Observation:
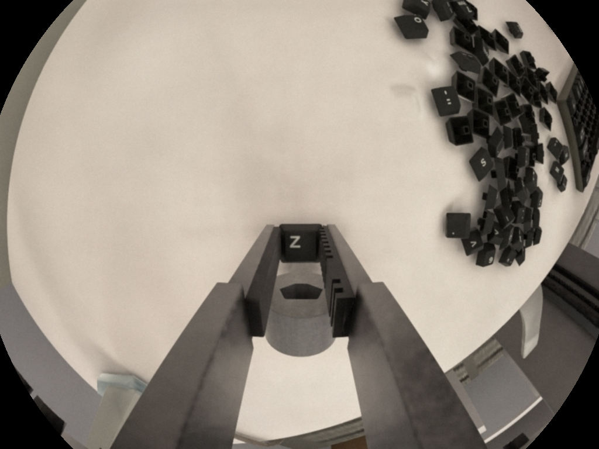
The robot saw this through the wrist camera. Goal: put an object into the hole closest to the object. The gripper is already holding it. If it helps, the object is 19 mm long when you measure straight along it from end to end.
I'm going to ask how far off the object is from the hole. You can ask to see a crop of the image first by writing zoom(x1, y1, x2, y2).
zoom(250, 200, 380, 330)
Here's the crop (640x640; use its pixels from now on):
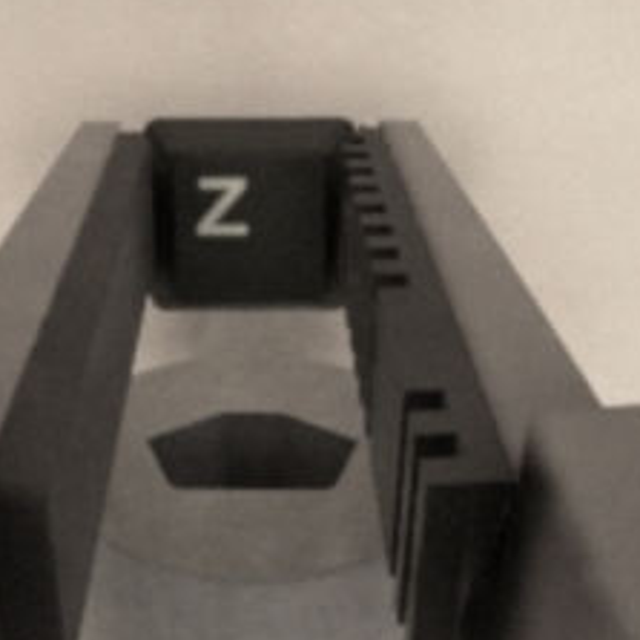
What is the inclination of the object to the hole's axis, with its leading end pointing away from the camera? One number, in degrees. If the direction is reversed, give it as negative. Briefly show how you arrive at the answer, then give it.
Leading end at [250, 317]
10 mm back along its center line: [250, 215]
If it were straight, that would be at [251, 215]
The difference has a component of 0.4 px nearer to the camera
At about 4.24 px/mm, that's 0.4 / 4.24 = 0.1 mm
Its back end leans asin(0.1 / 10) = 1° that way, so its leading end points further from the camera
=> 1
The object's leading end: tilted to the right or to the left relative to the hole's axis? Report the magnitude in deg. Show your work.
Leading end at [250, 317]
10 mm back along its center line: [250, 215]
If it were straight, that would be at [251, 215]
The difference has a component of 1.3 px to the left
At about 11.45 px/mm, that's 1.3 / 11.45 = 0.1 mm
Its back end leans asin(0.1 / 10) = 1° that way, so its leading end points to the right
=> 1° right
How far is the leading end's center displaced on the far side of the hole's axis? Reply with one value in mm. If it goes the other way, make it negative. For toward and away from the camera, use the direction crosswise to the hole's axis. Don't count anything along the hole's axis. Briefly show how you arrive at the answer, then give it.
Leading end at [250, 317], hole at [252, 449]
Gap along the axis ≈ 9.9 mm
Pushed straight in, it lands at [249, 410]
Its miss has a component of 38.9 px further from the camera
Scale that way ≈ 5.86 px/mm
Offset = 38.9 / 5.86 = 6.6 mm
=> 6.6
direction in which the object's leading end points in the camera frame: [0.01, 0.96, 0.29]
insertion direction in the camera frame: [-0.01, 0.96, 0.29]
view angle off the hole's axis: 56°
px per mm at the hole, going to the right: 11.2
